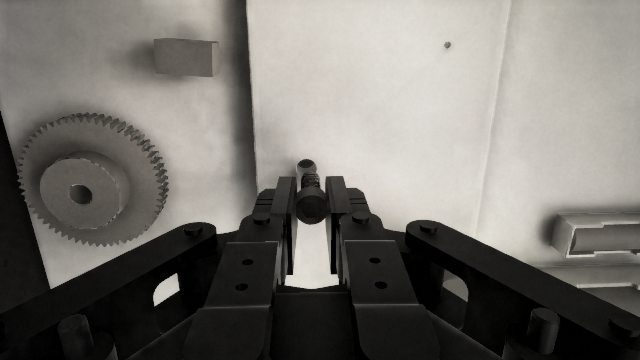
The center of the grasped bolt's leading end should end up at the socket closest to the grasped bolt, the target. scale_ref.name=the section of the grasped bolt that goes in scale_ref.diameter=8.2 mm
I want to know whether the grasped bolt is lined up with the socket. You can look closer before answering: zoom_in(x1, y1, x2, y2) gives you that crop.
zoom_in(250, 120, 350, 220)
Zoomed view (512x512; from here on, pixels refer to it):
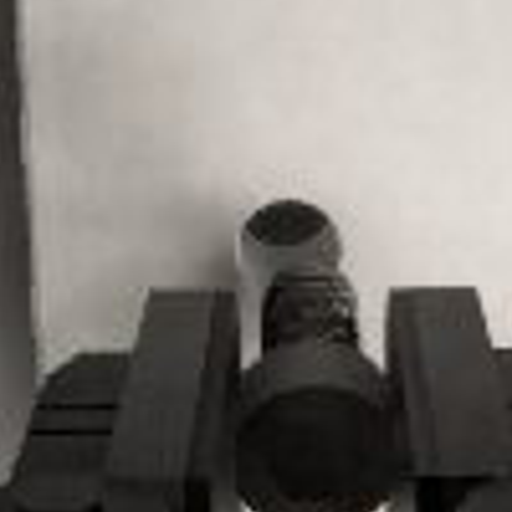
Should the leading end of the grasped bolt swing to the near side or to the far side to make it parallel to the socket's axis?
Far side
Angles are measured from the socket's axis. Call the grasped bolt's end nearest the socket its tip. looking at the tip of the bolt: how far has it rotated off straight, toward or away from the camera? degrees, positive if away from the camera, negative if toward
-3°
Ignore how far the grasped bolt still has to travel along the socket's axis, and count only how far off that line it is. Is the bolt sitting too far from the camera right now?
Yes
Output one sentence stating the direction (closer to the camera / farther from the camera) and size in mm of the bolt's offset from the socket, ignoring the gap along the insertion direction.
The bolt is 3 mm farther from the camera.
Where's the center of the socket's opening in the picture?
(288, 250)
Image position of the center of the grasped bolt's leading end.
(310, 305)
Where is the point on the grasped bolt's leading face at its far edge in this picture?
(313, 349)
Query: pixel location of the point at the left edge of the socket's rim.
(236, 255)
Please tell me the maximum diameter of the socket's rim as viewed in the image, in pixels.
103
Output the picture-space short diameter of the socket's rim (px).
95
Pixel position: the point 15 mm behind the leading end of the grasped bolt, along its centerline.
(312, 382)
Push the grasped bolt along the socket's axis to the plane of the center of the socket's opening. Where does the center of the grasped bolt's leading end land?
(307, 282)
